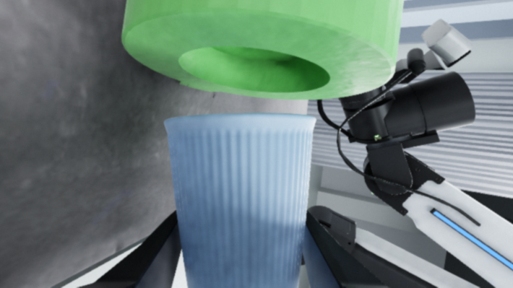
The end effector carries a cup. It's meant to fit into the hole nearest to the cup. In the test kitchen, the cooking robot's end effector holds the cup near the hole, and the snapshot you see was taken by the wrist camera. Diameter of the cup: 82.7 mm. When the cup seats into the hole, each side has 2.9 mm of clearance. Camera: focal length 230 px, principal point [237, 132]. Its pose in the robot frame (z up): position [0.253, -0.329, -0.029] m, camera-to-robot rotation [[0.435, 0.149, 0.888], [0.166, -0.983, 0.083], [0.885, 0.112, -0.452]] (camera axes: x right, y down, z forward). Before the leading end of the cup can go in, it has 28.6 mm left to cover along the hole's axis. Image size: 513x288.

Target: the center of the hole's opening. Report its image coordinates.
[252, 76]
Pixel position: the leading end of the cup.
[239, 120]
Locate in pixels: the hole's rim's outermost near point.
[257, 48]
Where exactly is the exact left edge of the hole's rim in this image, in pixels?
[181, 66]
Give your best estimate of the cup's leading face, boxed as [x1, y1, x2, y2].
[163, 112, 315, 124]
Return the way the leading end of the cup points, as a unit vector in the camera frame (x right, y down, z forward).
[-0.02, -1.00, 0.03]
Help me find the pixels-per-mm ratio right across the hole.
1.6
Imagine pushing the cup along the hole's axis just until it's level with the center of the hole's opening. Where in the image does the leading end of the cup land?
[246, 71]
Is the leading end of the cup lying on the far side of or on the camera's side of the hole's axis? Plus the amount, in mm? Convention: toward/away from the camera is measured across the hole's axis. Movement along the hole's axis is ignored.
Hard to tell from this view: probably between 10.0 mm to the camera's side and 0.0 mm. I'd look again from closer, or from another side.
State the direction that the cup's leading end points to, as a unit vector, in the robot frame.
[-0.13, 0.98, -0.14]
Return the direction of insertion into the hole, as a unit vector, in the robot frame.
[-0.08, 1.00, 0.00]
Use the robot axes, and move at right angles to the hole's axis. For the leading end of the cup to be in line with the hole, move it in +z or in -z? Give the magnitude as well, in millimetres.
0.1 mm -z
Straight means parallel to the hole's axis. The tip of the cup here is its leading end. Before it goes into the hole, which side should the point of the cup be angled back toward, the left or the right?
It should be angled back toward the right.
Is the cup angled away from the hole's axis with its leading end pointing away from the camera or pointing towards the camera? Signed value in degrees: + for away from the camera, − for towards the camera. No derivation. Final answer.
0
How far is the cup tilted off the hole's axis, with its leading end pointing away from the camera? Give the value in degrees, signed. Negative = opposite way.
0
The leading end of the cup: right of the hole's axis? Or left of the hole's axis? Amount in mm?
4.1 mm left
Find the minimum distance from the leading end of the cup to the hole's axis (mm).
9.8
